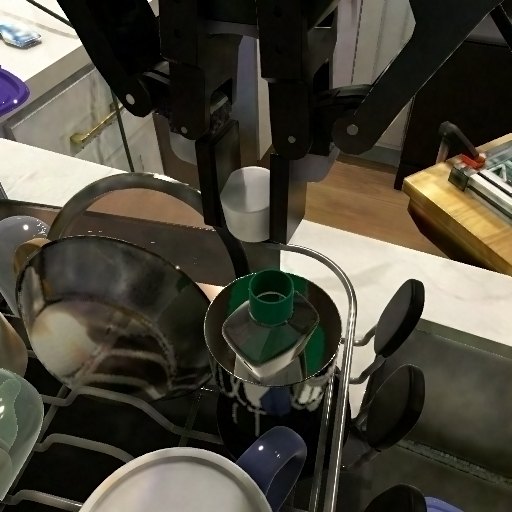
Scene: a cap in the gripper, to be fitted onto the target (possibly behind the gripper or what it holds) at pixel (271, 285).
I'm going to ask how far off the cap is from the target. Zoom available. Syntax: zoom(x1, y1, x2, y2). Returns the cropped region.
zoom(160, 160, 370, 370)
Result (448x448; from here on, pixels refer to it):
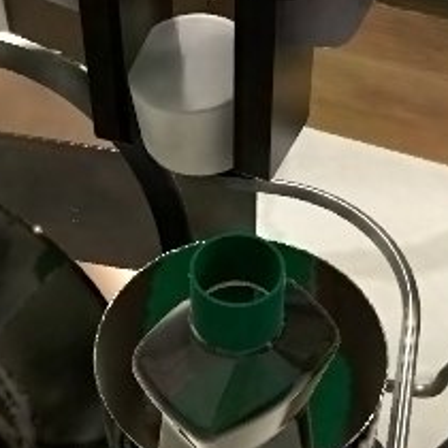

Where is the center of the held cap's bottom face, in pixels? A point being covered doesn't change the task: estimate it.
(203, 124)

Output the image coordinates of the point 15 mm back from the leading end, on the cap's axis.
(194, 72)

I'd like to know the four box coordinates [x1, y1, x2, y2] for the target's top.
[189, 232, 285, 307]

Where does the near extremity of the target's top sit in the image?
(238, 307)

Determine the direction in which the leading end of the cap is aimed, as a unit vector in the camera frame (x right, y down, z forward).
[0.11, 0.54, 0.83]

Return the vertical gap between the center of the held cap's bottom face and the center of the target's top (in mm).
36 mm

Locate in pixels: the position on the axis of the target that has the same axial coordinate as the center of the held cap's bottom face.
(237, 143)

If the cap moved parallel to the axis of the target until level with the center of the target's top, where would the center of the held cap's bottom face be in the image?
(207, 249)

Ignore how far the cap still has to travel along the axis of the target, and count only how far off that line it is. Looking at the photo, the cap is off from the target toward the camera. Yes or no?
No

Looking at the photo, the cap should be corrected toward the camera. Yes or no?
Yes

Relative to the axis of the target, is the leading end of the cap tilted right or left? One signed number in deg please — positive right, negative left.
+5

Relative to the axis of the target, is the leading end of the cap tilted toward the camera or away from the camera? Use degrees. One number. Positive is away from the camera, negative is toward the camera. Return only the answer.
+10

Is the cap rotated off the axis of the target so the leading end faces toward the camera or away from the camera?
Away
